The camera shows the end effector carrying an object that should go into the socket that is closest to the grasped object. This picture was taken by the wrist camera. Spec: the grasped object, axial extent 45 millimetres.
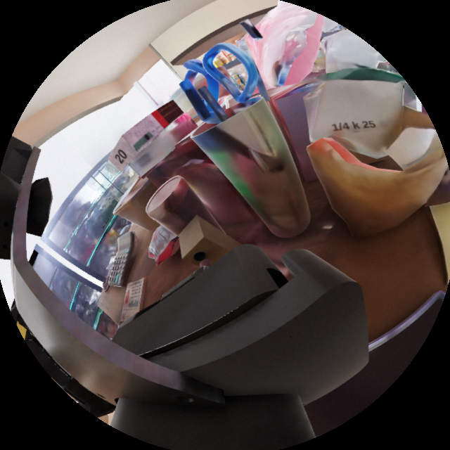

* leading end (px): (204, 262)
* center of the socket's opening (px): (199, 256)
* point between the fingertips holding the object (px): (211, 277)
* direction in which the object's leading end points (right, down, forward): [-0.41, -0.59, 0.69]
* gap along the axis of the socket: 7.5 mm
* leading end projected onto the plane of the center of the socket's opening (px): (203, 256)
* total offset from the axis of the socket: 3.0 mm
